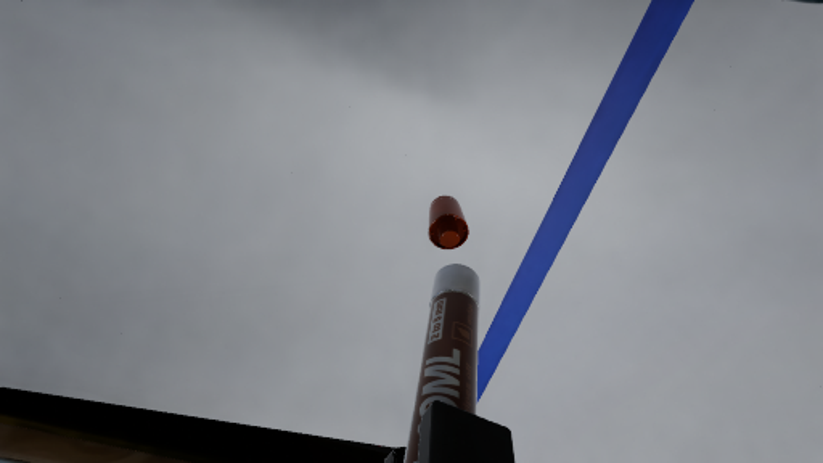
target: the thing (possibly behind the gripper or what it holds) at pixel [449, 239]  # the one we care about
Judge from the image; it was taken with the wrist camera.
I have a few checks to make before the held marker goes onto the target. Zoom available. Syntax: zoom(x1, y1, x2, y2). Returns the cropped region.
zoom(350, 180, 520, 350)
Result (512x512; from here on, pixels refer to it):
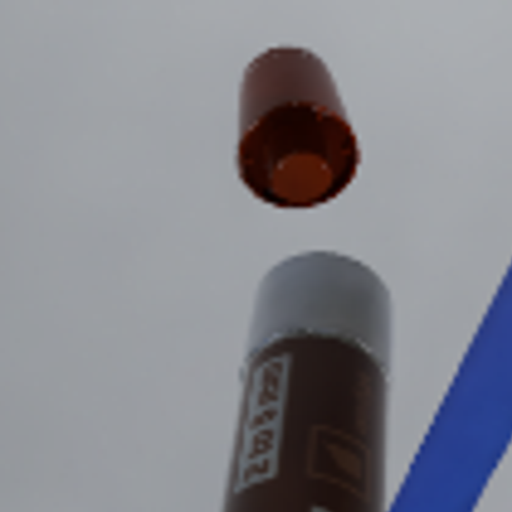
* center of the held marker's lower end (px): (322, 308)
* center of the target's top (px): (301, 178)
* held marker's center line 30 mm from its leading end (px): (307, 467)
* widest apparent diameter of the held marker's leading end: 141 px
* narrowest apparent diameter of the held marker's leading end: 113 px
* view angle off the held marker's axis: 35°
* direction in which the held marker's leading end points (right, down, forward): [0.14, -0.49, 0.86]
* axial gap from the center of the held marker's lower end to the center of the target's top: 31.2 mm
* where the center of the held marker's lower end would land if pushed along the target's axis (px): (301, 178)

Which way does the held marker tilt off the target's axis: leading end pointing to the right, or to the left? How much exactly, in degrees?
right, 8°

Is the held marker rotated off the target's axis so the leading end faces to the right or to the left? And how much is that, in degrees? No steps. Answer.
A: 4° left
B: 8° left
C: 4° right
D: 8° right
D

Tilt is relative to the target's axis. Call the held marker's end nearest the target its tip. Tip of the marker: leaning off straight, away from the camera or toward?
Away

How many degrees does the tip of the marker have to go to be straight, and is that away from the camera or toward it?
4°, toward the camera

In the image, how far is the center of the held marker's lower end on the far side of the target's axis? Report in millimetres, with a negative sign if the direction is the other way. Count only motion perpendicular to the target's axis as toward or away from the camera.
-0.1
